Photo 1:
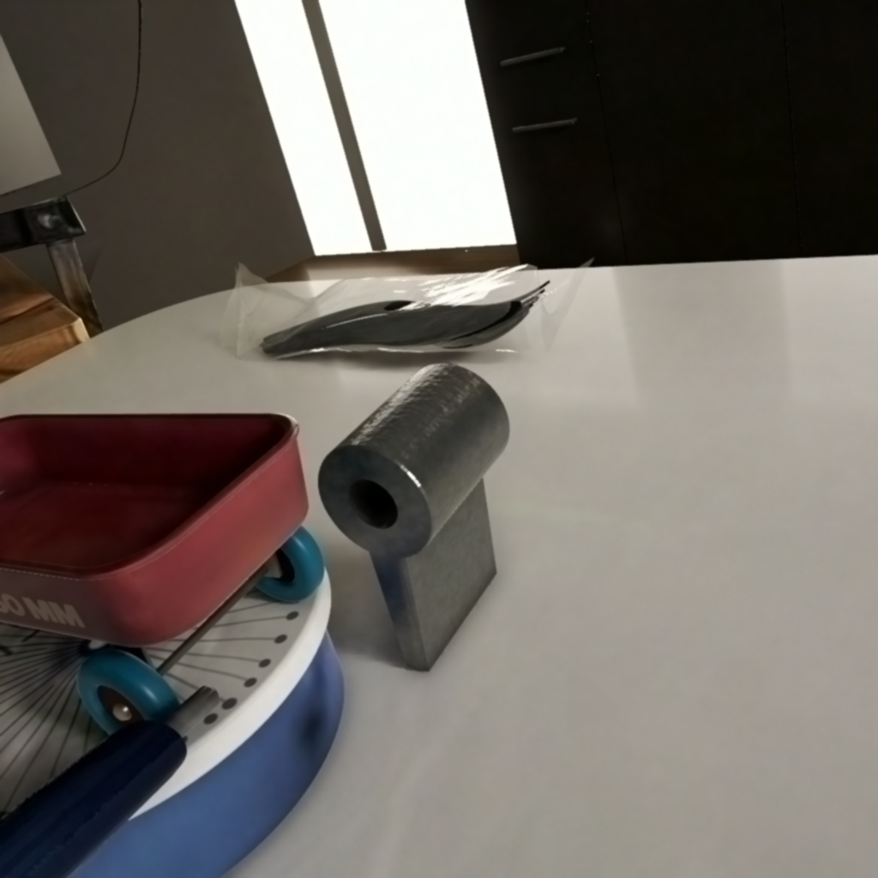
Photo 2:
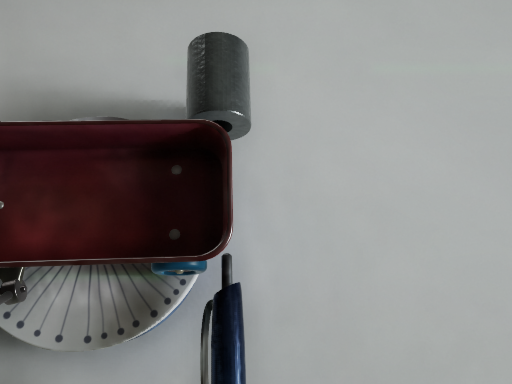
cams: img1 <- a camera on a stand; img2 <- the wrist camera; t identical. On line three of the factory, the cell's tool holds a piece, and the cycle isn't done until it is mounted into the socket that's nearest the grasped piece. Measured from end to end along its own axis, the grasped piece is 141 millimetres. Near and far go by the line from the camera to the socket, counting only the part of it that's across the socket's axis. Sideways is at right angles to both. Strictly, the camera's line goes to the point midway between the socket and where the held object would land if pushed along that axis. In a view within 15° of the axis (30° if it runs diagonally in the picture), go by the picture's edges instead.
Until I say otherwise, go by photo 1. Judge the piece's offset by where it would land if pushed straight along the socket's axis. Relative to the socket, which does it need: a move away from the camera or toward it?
away
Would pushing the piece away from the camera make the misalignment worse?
No
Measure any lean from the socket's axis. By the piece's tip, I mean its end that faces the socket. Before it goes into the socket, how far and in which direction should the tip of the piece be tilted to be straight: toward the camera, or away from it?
5° toward the camera
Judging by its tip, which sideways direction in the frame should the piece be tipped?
Left
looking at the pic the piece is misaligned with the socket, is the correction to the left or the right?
to the left
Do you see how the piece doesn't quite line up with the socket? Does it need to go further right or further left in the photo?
It needs to go further left.
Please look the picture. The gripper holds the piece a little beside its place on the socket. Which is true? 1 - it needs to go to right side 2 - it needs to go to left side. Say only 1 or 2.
2
